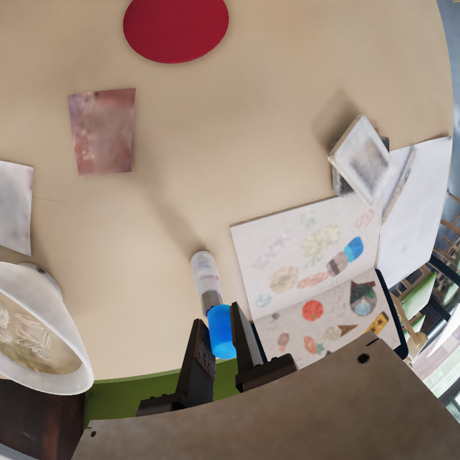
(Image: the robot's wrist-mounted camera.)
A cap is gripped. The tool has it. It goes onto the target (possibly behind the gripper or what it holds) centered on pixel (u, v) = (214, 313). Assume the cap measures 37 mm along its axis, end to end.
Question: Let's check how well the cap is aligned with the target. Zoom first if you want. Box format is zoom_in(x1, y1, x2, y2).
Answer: zoom_in(170, 270, 270, 370)
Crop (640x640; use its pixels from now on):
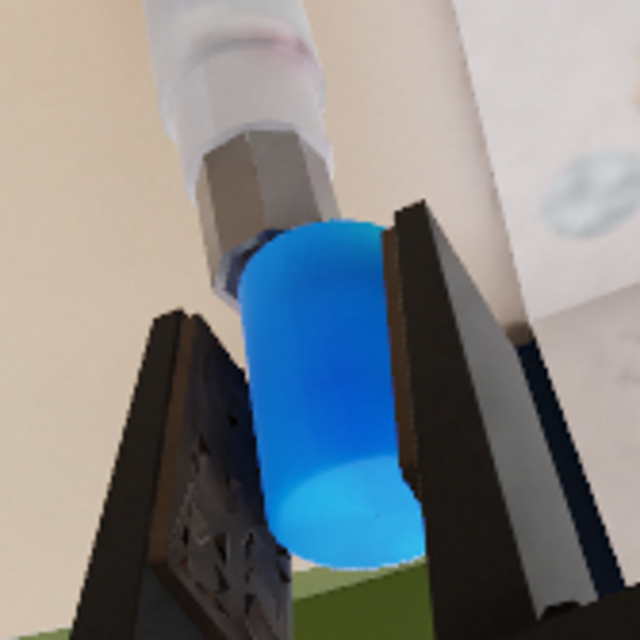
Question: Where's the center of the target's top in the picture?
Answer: [282, 275]
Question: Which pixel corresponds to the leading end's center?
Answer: [331, 285]
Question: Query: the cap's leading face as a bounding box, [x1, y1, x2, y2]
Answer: [238, 218, 423, 346]
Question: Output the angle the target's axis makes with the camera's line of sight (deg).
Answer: 48°
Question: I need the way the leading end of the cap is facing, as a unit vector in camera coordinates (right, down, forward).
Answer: [-0.16, -0.41, 0.90]
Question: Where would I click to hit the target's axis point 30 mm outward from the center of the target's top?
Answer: [326, 456]
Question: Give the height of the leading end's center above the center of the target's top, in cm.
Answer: 0.50 cm
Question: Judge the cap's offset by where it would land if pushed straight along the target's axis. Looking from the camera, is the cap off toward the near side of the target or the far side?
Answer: Near side
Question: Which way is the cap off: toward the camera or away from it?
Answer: Toward the camera, 1.5 mm.
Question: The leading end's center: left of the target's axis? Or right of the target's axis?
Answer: right
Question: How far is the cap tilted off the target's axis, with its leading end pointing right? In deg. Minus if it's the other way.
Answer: +3
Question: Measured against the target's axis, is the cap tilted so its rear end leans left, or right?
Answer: left
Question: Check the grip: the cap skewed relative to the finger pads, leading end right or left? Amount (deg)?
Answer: 0°
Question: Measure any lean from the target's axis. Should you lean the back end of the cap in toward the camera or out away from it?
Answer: away
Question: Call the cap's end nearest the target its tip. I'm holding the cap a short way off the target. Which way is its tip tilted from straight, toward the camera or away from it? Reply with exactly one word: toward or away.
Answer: away
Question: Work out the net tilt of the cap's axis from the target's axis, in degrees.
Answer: 4°
